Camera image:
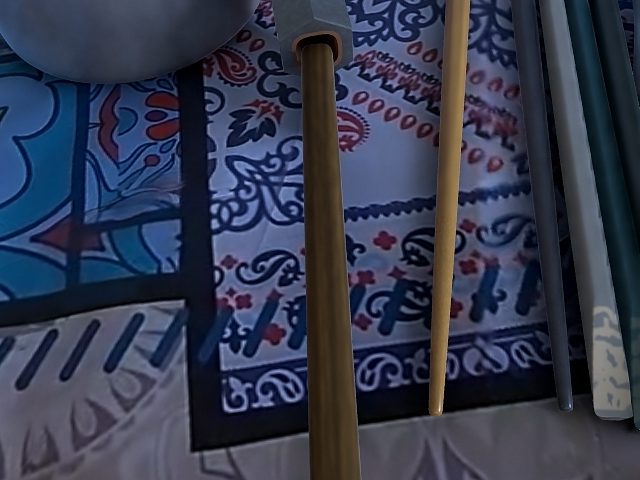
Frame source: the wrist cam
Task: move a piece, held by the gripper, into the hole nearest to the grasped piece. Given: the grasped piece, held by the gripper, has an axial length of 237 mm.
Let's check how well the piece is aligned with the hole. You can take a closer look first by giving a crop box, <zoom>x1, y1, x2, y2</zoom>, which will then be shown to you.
<zoom>240, 0, 410, 170</zoom>
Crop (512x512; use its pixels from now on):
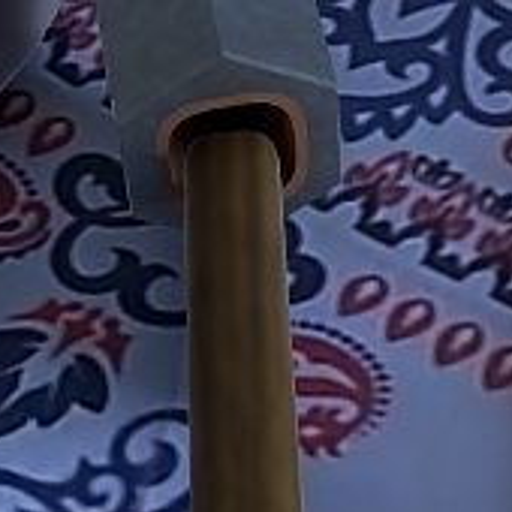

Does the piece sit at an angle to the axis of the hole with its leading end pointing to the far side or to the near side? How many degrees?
10.0° to the far side

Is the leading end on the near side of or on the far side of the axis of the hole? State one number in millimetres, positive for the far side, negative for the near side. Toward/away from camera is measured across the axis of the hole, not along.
0.5

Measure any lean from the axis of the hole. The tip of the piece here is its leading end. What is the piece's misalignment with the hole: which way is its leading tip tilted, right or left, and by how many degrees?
Right, 5.7 degrees

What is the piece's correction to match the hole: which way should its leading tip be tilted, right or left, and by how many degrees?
Left, 5.7 degrees
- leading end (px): (232, 166)
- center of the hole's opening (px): (233, 155)
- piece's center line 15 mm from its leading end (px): (237, 289)
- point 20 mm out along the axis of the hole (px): (276, 353)
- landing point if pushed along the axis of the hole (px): (230, 161)
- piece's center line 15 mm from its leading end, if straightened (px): (264, 313)
